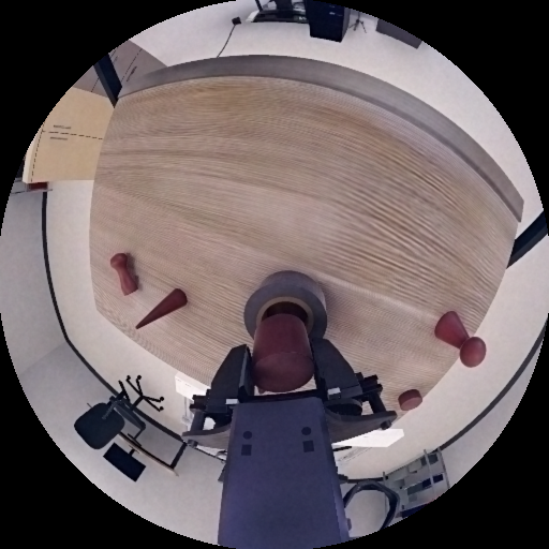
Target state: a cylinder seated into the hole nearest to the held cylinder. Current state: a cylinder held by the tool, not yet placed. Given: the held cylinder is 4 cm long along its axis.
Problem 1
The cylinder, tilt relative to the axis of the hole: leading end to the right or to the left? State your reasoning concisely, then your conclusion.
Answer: Leading end at (279, 335)
30 mm back along its center line: (281, 363)
If it were straight, that would be at (272, 361)
The difference has a component of 9.7 px to the right
At about 1.59 px/mm, that's 9.7 / 1.59 = 6.1 mm
Its tail end leans asin(6.1 / 30) = 12° that way, so its leading end points to the left
Answer: left

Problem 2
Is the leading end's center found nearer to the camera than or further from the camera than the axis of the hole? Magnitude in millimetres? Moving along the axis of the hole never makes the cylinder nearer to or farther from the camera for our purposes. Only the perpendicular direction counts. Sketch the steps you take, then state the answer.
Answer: Leading end at (279, 335), hole at (284, 323)
Gap along the axis ≈ 15.0 mm
Pushed straight in, it lands at (282, 324)
Its miss has a component of 2.0 px further from the camera
Scale that way ≈ 1.01 px/mm
Offset = 2.0 / 1.01 = 2.0 mm
Answer: 2.0 mm further

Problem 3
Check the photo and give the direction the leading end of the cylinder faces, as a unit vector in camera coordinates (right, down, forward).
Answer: [-0.01, -0.34, 0.94]

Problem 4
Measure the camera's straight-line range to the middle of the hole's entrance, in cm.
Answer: 15.8 cm
